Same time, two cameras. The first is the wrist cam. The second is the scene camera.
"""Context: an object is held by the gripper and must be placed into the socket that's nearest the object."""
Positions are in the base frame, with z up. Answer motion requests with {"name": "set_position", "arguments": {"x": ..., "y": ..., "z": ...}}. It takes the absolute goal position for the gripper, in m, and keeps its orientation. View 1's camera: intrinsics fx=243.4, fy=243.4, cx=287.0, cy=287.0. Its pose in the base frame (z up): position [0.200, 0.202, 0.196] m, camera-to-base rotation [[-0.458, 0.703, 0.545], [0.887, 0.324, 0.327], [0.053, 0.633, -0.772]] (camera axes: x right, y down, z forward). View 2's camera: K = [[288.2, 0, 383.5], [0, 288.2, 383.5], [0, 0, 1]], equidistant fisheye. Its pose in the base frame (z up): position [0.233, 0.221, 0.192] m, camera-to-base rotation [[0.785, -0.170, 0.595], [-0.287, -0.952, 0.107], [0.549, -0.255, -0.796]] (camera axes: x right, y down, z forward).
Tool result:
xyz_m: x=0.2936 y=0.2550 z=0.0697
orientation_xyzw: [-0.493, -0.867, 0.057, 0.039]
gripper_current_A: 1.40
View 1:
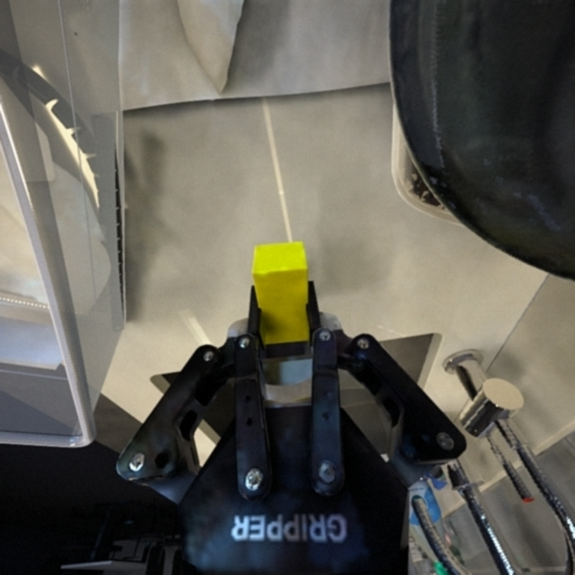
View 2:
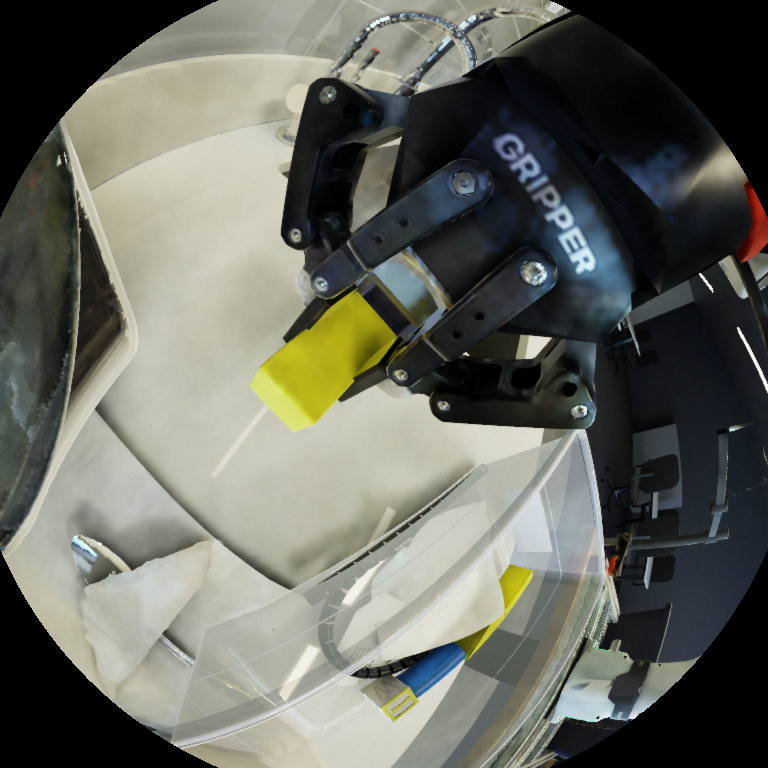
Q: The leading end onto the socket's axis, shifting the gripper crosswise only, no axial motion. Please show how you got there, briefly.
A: Now at x=0.2936 y=0.2550 z=0.0697
Move by x=0.0015 y=-0.0025 z=0.0074
x: 0.2936 + 0.0015 = 0.2951
y: 0.2550 - 0.0025 = 0.2525
z: 0.0697 + 0.0074 = 0.0771
=> {"name": "set_position", "arguments": {"x": 0.2951, "y": 0.2525, "z": 0.0771}}
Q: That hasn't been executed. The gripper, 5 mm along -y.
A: {"name": "set_position", "arguments": {"x": 0.2936, "y": 0.2500, "z": 0.0697}}
